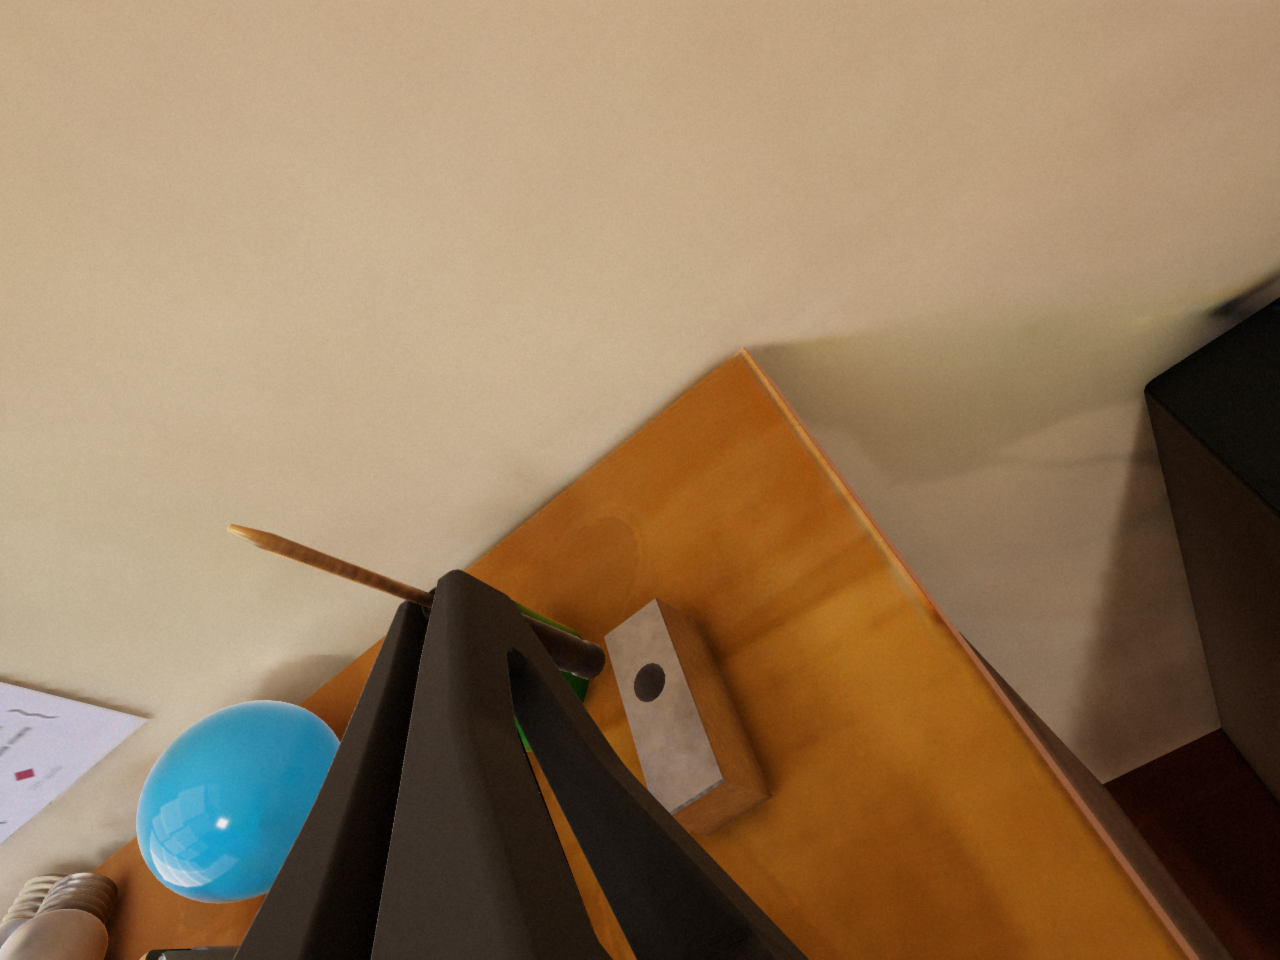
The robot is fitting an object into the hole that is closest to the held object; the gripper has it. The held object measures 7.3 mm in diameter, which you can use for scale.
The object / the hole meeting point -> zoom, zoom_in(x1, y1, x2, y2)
zoom_in(500, 520, 740, 760)
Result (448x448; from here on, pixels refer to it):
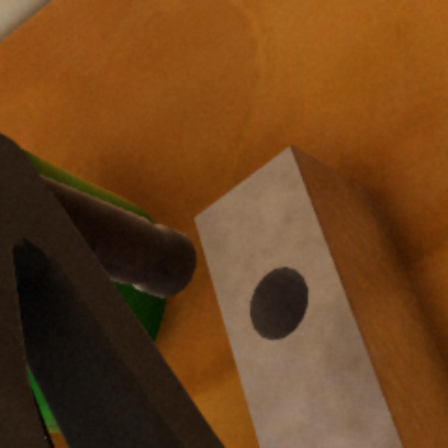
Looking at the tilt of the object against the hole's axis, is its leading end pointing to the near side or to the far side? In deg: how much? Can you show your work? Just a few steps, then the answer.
If it were straight, the object would be seen about 46° from end-on
It's seen about 34° from end-on
Its tail end leans 46 - 34 = 12° to the near side, so its leading end points to the far side
Answer: Far side, 12°
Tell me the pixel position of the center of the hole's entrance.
[278, 303]
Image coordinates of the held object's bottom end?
[171, 265]
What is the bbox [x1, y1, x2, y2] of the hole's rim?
[250, 266, 308, 340]
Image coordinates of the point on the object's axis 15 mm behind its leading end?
[94, 235]
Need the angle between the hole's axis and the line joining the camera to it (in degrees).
41°
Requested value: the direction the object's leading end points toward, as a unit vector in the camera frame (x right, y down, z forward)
[0.47, 0.41, 0.78]
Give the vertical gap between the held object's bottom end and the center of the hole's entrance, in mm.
19.1 mm
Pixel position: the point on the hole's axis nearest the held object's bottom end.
[176, 255]
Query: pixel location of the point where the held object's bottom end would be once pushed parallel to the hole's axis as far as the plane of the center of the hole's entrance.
[274, 311]
